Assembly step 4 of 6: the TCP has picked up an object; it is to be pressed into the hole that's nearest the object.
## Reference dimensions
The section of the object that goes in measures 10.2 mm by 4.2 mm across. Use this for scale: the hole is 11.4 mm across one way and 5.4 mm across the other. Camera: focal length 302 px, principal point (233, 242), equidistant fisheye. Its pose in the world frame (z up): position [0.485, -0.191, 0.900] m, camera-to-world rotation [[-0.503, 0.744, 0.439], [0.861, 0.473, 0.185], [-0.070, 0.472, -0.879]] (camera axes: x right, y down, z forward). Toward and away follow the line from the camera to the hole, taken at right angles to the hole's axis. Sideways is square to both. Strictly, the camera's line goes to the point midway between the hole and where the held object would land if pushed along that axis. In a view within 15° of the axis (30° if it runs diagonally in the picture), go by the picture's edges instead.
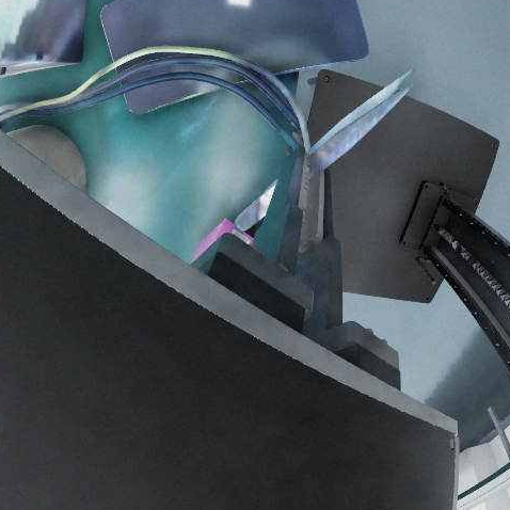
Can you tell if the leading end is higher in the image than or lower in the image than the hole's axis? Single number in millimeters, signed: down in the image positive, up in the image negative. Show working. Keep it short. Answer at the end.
Leading end at (237, 227), hole at (240, 238)
Gap along the axis ≈ 1.9 mm
Pushed straight in, it lands at (236, 229)
Its miss has a component of 9.9 px up in the image
Scale that way ≈ 1.6 px/mm
Offset = 9.9 / 1.6 = 6.2 mm
So: -6.2
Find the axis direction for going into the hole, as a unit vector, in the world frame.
[0.91, -0.11, -0.40]
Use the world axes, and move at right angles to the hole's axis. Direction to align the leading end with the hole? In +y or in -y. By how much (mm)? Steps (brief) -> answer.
Move down in the image ≈ 6.2 mm, along [0.25, 0.92, 0.31]
Move away from the camera ≈ -1.9 mm, along [-0.33, 0.38, -0.86]
y: 6.2 × 0.92 + -1.9 × 0.38 = 5.0 mm
So: +y, 5.0 mm
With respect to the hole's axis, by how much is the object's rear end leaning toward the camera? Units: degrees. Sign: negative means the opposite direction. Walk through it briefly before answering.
Leading end at (237, 227)
50 mm back along its center line: (291, 181)
If it were straight, that would be at (289, 182)
The difference has a component of 1.8 px away from the camera
At about 1.0 px/mm, that's 1.8 / 1.0 = 1.8 mm
Its rear end leans asin(1.8 / 50) = 2° that way, so its leading end points toward the camera
So: -2
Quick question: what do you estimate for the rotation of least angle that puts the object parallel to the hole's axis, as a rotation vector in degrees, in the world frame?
[0, 2, 0]
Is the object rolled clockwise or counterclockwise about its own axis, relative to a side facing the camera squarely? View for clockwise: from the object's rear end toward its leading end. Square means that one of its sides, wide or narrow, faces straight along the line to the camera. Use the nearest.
Counterclockwise
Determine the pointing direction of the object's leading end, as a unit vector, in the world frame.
[0.92, -0.12, -0.37]
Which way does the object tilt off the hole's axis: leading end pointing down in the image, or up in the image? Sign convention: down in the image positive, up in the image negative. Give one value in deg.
0
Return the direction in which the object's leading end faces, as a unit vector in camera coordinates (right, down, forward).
[-0.54, 0.45, 0.71]
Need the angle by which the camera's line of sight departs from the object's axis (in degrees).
47 degrees
